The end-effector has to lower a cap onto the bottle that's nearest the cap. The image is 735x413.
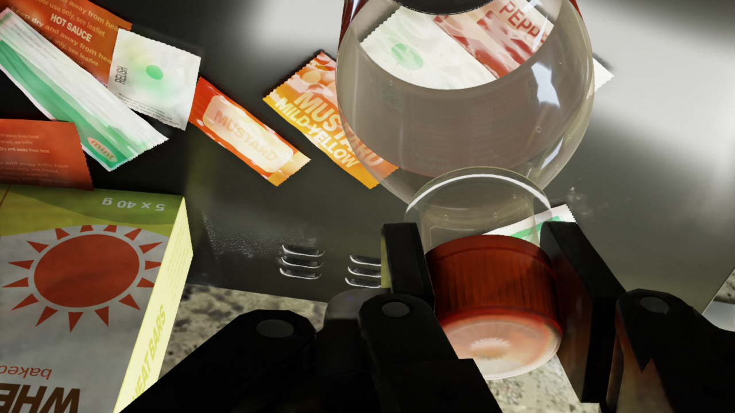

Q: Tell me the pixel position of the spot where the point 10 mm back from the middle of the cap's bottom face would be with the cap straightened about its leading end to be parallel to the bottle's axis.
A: [485, 314]

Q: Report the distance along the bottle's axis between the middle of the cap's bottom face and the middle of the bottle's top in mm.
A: 15 mm

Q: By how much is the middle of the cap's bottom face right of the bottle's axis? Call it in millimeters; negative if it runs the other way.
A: -1

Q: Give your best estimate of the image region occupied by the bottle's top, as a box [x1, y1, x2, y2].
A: [403, 170, 552, 278]

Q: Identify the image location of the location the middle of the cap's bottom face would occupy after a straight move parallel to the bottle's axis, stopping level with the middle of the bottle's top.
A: [475, 228]

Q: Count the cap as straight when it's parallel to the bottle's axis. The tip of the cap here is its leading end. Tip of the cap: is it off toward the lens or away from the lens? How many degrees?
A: Toward the lens, 9°

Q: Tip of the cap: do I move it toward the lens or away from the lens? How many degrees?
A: Away from the lens, 9°

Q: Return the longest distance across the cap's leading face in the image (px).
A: 142

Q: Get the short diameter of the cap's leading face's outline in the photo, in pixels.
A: 79

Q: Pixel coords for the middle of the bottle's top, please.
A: [477, 228]

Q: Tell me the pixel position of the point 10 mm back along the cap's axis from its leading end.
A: [485, 318]

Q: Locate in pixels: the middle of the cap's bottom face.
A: [480, 277]

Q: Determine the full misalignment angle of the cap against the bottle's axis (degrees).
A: 9
